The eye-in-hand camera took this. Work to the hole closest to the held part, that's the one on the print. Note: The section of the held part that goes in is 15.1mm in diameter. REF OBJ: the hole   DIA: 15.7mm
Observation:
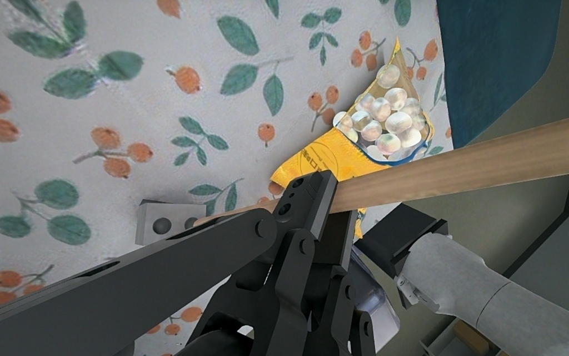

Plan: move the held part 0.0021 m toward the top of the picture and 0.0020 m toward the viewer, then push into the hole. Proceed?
Not yet. Swing the held part's back end 4° toward the bottom of the picture, pivoting on its leading end. Then make that move, and push it straight in.
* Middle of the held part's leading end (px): (200, 226)
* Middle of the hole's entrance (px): (192, 224)
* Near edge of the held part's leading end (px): (192, 226)
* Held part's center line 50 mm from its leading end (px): (227, 220)
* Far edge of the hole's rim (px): (200, 224)
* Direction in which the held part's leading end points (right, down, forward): [-0.72, 0.25, 0.65]
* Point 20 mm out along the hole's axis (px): (200, 224)
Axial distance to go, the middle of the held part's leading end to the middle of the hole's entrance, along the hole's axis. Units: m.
Can't tell exactly at this size: about 0.0040 to 0.0280 m. A closer look would help.
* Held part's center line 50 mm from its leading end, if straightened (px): (226, 225)
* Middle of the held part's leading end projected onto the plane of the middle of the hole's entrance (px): (194, 226)
